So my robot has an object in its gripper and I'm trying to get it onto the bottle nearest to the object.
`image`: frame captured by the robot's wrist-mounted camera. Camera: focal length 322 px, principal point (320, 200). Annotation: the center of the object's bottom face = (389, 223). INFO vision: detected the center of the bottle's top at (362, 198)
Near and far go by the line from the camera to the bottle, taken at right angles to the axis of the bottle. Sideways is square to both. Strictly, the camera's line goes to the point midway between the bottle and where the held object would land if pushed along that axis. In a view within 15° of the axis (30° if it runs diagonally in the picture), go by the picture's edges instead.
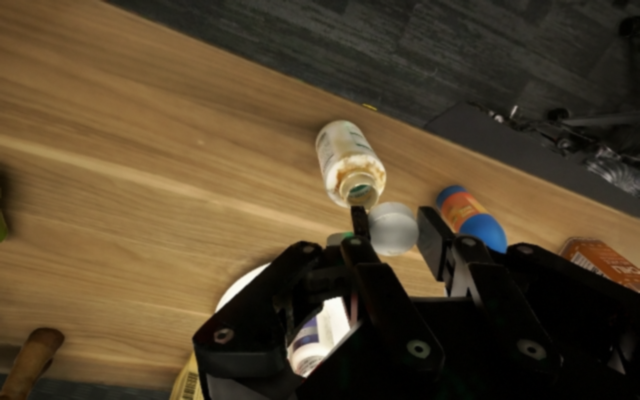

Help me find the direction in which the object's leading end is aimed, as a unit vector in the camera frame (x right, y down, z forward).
[0.01, -0.49, 0.87]
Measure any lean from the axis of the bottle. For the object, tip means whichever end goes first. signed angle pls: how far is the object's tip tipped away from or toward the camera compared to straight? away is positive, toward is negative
+4°
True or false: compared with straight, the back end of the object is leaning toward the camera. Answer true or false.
true
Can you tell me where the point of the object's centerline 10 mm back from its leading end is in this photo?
(392, 234)
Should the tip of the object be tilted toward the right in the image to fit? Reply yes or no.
no
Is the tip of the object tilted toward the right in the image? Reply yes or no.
yes
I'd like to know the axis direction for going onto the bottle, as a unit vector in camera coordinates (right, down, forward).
[-0.10, -0.52, 0.85]
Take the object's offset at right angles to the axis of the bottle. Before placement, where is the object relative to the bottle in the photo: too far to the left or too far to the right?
It's too far to the right.
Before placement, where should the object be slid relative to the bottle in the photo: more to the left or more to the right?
It should be slid more to the left.
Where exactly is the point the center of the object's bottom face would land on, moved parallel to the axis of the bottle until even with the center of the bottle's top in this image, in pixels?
(374, 192)
